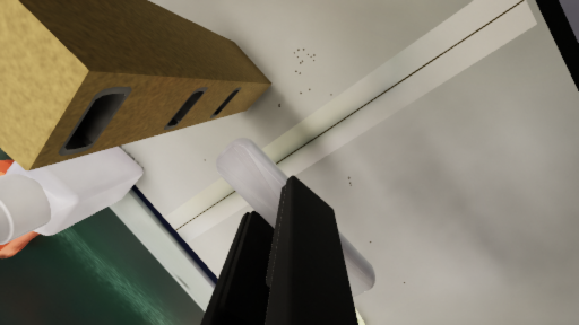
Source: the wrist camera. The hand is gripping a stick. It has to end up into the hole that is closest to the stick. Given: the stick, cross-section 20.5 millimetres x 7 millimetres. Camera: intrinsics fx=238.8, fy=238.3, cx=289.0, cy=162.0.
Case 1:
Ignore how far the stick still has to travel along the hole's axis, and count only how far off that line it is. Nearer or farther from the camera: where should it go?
farther
